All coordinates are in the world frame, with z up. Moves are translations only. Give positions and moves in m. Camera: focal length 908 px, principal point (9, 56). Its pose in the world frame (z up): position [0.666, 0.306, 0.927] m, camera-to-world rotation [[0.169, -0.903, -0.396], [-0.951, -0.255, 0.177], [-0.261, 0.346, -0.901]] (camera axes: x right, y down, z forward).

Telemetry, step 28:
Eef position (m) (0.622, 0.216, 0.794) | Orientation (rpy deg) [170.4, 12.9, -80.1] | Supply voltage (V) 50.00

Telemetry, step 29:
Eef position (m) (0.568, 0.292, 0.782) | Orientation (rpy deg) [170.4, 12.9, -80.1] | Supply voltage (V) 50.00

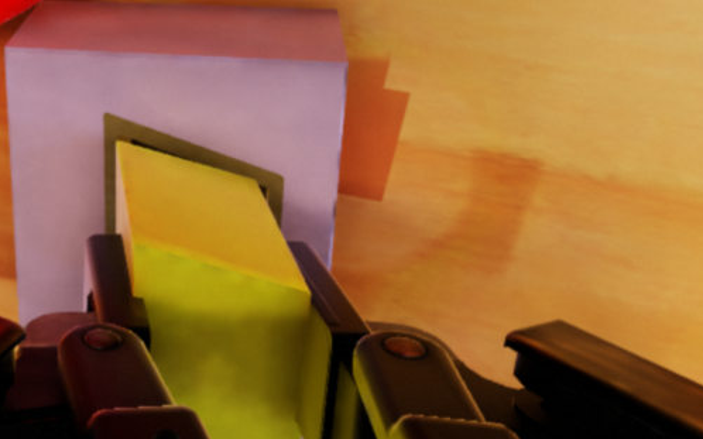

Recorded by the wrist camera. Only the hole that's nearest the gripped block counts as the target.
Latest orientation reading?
[170.4, 12.9, -80.1]
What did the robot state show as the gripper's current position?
(0.568, 0.292, 0.782)
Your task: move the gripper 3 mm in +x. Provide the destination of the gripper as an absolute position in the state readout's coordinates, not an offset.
(0.571, 0.292, 0.782)
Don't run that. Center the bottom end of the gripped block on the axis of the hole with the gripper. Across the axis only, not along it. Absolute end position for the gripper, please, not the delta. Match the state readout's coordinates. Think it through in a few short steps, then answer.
Now at (0.568, 0.292, 0.782)
Move by (-0.003, -0.001, 0.000)
x: 0.568 - 0.003 = 0.565
y: 0.292 - 0.001 = 0.291
z: 0.782 + 0.000 = 0.782
So: (0.565, 0.291, 0.782)
